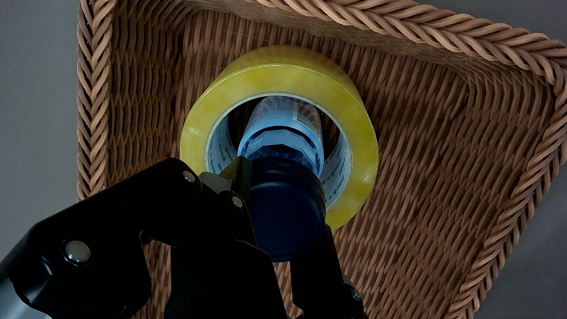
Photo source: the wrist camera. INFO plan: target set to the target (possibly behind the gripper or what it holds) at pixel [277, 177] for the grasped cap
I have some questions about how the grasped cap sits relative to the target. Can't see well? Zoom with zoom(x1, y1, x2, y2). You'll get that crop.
zoom(210, 80, 400, 270)
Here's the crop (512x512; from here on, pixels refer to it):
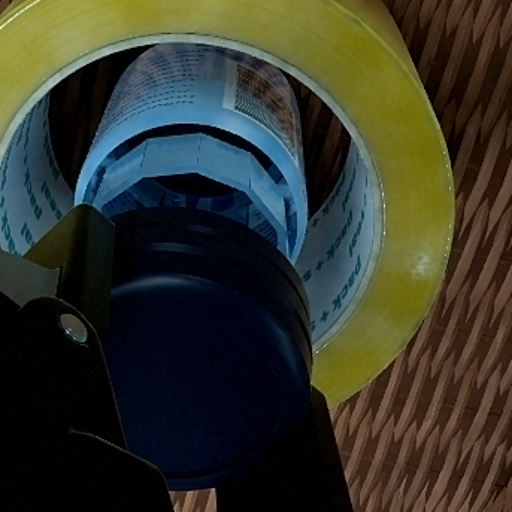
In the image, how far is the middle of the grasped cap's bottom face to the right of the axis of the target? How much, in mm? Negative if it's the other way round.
+0.3
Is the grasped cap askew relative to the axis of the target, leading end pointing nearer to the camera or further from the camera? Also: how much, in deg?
Nearer, 8 degrees
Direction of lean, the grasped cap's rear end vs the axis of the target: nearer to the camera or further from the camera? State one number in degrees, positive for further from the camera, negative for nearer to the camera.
+8
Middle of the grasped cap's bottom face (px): (176, 316)
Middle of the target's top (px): (182, 263)
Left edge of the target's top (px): (76, 247)
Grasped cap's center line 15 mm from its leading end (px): (167, 375)
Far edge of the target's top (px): (169, 353)
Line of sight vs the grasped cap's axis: 38 degrees
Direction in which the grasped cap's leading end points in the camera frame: [0.08, -0.54, 0.84]
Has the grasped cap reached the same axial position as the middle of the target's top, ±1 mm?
No
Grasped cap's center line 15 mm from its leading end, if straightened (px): (169, 365)
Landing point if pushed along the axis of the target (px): (184, 264)
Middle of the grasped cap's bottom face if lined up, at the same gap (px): (174, 315)
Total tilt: 8 degrees
